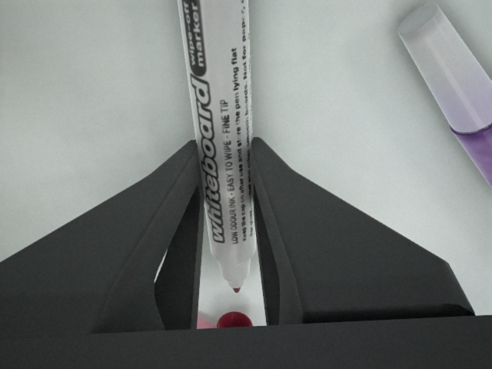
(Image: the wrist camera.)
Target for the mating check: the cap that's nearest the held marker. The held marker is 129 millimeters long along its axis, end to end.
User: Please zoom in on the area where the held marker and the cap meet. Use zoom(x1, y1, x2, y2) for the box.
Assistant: zoom(180, 239, 310, 369)
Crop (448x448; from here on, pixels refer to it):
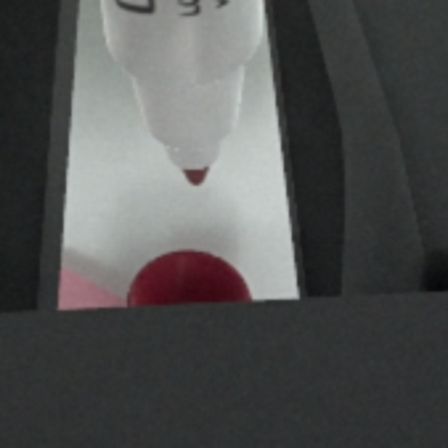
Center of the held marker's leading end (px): (196, 184)
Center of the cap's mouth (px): (189, 302)
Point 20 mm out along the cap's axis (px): (197, 196)
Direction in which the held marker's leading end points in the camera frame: [0.04, 0.81, 0.58]
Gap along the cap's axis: 19.7 mm
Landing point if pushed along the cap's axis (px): (189, 288)
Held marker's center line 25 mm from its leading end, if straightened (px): (208, 27)
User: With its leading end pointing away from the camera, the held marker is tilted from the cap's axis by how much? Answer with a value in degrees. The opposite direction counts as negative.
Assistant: 1.4
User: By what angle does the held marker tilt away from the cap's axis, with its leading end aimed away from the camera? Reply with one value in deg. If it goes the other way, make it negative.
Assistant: 1.4
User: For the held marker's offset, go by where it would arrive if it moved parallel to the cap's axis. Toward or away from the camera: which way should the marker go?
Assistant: Toward the camera
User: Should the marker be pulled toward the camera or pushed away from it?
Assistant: pulled
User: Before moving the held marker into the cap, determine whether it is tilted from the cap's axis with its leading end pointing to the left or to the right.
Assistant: Right
